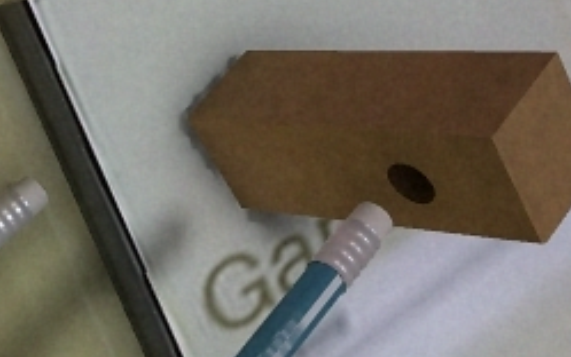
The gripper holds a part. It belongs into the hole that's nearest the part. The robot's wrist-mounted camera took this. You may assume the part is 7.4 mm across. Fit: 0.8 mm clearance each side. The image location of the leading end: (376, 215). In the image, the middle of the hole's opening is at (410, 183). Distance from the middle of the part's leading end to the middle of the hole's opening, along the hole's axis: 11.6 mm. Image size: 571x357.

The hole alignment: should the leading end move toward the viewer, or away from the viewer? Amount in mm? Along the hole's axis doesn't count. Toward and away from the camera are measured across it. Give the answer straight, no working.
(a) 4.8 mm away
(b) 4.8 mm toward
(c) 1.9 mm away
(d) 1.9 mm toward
a
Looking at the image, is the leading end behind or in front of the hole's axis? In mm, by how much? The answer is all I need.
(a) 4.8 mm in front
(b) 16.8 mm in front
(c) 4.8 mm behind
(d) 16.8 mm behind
a
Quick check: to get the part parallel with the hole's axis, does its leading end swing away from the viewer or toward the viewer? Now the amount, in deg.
Toward, 5°
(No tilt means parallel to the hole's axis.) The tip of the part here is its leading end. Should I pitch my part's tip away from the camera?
No.
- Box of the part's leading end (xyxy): [358, 199, 394, 231]
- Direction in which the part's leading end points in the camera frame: [0.59, -0.66, 0.46]
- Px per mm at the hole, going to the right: 6.1
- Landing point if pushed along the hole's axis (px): (414, 166)
